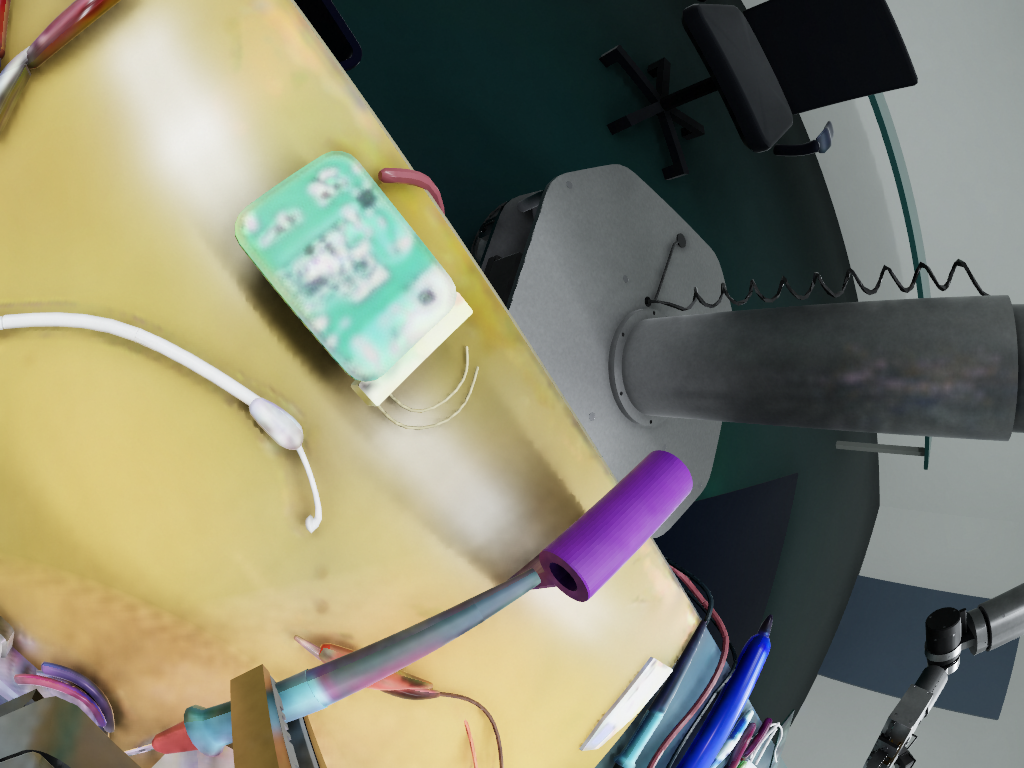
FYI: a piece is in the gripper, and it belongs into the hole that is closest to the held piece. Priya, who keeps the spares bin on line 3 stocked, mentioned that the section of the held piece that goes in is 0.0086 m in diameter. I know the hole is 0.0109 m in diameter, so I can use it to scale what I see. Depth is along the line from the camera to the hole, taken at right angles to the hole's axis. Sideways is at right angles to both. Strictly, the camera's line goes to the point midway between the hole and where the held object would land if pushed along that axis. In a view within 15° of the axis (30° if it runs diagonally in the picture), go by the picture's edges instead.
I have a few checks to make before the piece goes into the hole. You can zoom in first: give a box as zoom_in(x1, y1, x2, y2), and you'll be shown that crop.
zoom_in(430, 500, 590, 660)
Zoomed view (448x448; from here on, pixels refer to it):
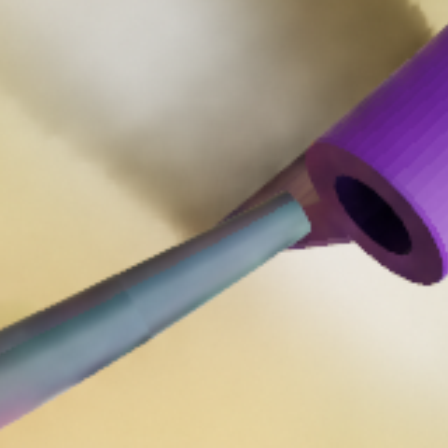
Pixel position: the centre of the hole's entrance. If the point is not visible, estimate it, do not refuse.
(372, 215)
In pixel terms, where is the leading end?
(297, 211)
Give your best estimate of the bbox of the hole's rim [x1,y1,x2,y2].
[334, 174, 412, 255]
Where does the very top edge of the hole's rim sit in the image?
(336, 176)
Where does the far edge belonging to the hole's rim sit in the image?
(358, 227)
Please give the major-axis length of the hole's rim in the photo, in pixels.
104
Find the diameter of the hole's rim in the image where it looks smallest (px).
37
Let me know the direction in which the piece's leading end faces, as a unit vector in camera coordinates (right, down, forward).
[0.85, -0.39, 0.36]
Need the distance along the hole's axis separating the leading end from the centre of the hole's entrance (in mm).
4.1
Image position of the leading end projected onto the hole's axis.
(344, 240)
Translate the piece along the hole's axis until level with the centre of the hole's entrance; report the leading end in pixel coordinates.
(324, 187)
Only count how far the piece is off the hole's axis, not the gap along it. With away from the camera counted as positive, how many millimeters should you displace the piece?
-4.8 mm
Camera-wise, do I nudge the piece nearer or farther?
nearer
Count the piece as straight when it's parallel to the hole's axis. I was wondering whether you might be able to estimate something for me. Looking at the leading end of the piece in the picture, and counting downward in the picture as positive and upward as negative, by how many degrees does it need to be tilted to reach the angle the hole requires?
-9°
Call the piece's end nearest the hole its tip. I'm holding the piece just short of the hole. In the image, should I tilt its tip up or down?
Up
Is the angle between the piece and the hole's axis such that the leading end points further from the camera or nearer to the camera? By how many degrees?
6° nearer
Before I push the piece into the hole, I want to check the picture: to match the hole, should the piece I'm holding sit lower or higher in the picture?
lower
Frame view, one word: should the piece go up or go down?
down
